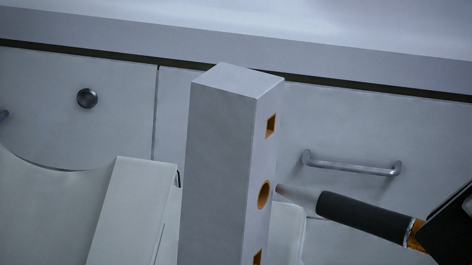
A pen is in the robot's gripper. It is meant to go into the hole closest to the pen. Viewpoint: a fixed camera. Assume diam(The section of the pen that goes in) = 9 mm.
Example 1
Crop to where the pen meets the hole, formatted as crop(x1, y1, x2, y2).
crop(240, 130, 340, 230)
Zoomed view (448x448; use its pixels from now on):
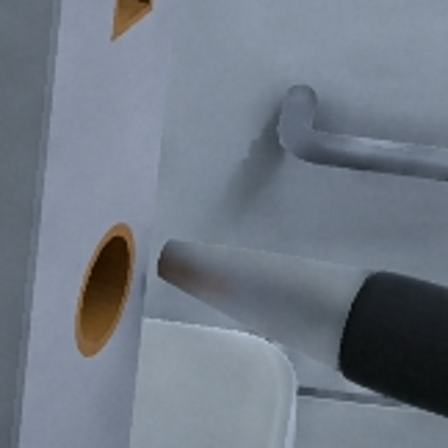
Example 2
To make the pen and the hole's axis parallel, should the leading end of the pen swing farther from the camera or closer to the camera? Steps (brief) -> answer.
If it were straight, the pen would be seen about 71° from end-on
It's seen about 74° from end-on
Its back end leans 74 - 71 = 3° farther from the camera, so its leading end points closer to the camera
Answer: Farther
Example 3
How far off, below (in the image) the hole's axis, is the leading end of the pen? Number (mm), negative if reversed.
-4.0
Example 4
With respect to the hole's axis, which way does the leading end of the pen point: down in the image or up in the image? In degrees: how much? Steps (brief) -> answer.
Leading end at x=164, y=258
20 mm back along its center line: x=379, y=329
If it were straight, that would be at x=378, y=318
The difference has a component of 10.9 px down in the image
At about 11.7 px/mm, that's 10.9 / 11.7 = 0.9 mm
Its back end leans asin(0.9 / 20) = 3° that way, so its leading end points up in the image
Answer: 3° up
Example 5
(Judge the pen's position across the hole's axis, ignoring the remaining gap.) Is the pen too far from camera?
Yes
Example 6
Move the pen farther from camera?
No
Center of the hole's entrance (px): x=105, y=290
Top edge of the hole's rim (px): x=120, y=235
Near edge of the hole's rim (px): x=86, y=284
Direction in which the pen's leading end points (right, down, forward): [-0.90, -0.30, 0.31]
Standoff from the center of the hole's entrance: 1.4 mm
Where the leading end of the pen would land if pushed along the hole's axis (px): x=149, y=253
